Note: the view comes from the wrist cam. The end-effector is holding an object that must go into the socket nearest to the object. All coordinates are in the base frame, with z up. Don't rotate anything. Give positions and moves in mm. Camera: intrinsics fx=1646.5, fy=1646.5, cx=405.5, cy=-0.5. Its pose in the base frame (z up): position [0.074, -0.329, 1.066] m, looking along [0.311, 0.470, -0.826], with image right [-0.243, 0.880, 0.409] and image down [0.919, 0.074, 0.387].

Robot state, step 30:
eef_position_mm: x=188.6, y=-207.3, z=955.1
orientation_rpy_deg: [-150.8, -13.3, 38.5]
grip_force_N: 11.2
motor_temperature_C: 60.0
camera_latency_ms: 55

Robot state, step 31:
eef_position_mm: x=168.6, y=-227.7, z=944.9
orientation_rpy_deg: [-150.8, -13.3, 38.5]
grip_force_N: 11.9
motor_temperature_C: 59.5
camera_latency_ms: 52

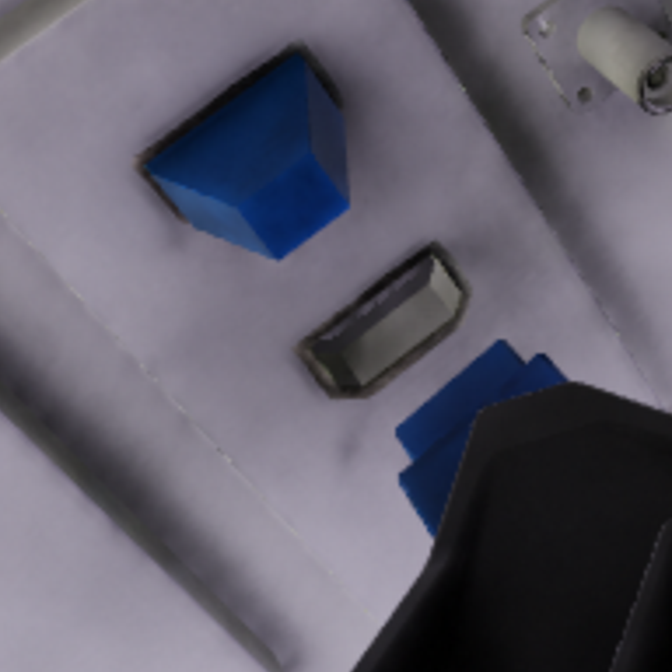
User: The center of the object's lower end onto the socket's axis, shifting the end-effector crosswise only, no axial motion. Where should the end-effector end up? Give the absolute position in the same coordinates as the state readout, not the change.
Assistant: x=169.3, y=-229.5, z=944.9
